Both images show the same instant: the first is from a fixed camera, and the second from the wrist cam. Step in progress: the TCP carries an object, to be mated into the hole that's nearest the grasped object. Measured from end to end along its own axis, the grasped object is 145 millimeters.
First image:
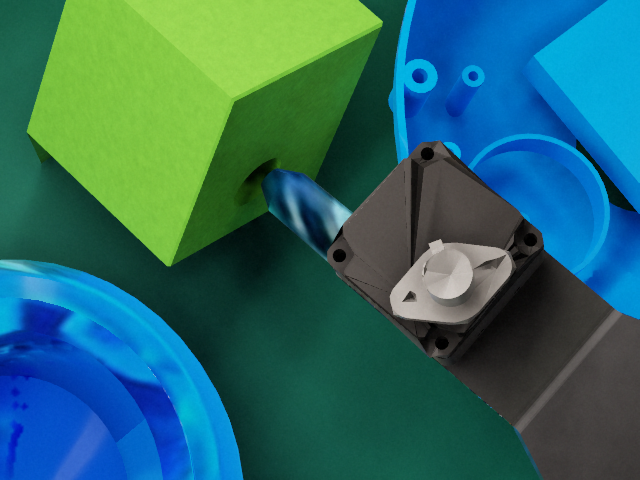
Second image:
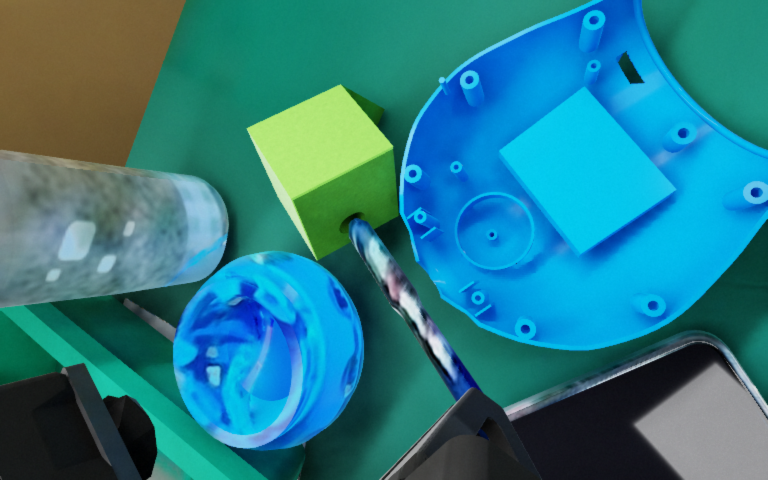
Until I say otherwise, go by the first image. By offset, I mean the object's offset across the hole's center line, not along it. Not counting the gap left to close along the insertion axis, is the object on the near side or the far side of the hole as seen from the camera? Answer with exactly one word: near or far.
near
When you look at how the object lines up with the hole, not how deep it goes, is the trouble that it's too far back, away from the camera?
No
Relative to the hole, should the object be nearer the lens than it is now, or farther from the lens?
Farther
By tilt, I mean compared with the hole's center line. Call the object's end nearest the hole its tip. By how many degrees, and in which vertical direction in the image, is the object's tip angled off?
2° down
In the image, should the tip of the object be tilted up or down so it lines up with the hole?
up
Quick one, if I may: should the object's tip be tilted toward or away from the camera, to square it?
Toward
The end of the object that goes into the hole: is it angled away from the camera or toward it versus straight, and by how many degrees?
Away from the camera, 6°
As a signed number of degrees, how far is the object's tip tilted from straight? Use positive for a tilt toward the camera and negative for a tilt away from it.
-6°
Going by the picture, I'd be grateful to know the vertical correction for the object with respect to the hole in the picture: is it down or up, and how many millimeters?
Down, 2.7 mm
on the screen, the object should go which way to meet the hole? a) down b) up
a
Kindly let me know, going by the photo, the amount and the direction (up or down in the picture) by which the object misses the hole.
Up, 2.7 mm
